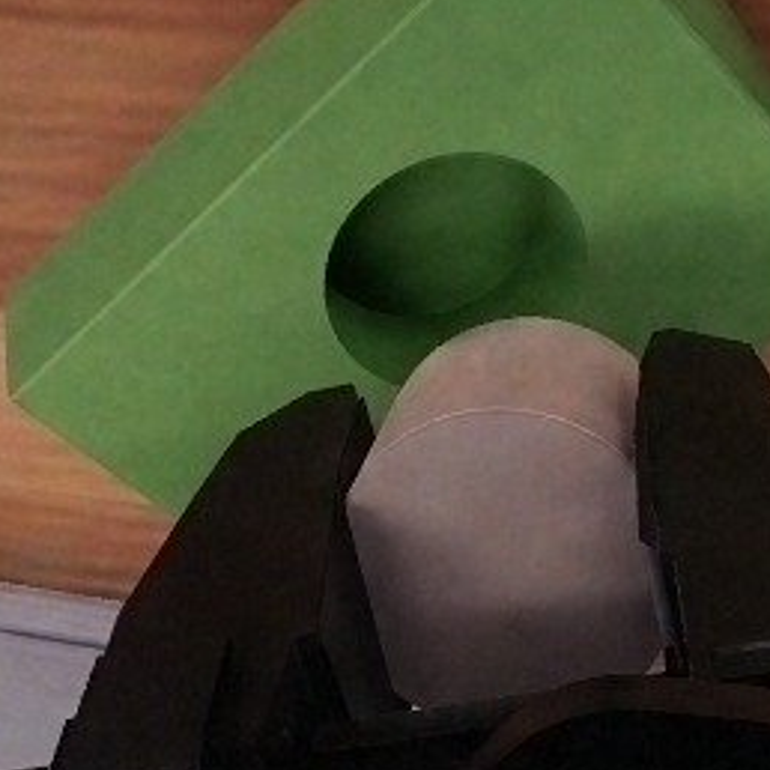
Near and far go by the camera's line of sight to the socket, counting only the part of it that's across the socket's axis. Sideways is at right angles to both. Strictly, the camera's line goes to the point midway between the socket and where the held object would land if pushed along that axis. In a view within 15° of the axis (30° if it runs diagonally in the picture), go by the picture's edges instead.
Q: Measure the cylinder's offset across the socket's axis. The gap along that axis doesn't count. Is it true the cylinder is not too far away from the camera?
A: No
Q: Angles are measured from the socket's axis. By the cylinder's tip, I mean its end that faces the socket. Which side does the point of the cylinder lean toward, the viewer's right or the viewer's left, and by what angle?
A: The viewer's right, 12°
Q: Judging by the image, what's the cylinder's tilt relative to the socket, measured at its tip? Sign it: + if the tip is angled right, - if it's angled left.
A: 12°
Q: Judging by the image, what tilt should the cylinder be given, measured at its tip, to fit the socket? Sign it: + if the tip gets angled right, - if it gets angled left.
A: -12°
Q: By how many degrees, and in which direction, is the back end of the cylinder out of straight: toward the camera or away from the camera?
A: 22°, toward the camera
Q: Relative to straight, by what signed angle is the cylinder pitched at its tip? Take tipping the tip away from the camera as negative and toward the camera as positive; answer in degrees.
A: -22°
